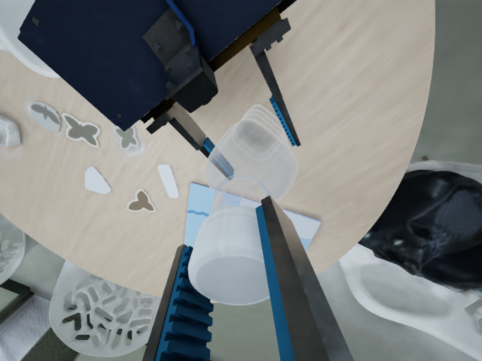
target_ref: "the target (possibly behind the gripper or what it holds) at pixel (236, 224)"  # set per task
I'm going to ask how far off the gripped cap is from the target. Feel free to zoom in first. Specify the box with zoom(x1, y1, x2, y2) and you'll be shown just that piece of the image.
zoom(170, 170, 320, 320)
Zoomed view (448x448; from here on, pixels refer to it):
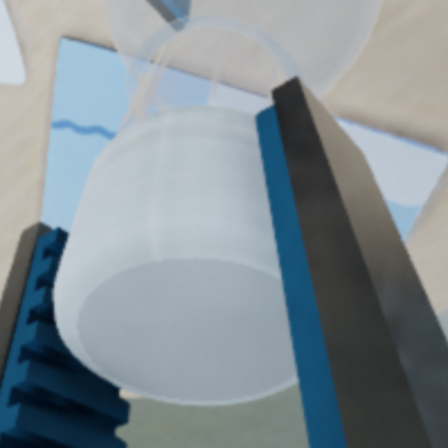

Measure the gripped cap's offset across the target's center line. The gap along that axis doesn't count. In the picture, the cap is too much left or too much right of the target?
Too much right

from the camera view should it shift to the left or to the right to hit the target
to the left

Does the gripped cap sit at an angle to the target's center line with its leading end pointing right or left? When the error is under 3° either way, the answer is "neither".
Left

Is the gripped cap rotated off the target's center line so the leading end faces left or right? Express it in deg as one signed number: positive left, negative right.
7

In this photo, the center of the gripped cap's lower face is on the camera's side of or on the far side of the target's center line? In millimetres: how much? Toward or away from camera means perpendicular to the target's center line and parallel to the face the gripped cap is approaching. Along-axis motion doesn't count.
0.4 mm to the camera's side
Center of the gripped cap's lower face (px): (205, 187)
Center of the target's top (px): (198, 163)
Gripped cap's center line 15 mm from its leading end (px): (200, 280)
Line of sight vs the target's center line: 43°
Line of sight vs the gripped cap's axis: 46°
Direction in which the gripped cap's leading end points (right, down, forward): [0.03, -0.48, 0.88]
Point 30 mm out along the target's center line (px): (151, 362)
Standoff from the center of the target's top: 5.0 mm
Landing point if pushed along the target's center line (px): (210, 163)
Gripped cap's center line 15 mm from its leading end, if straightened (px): (186, 278)
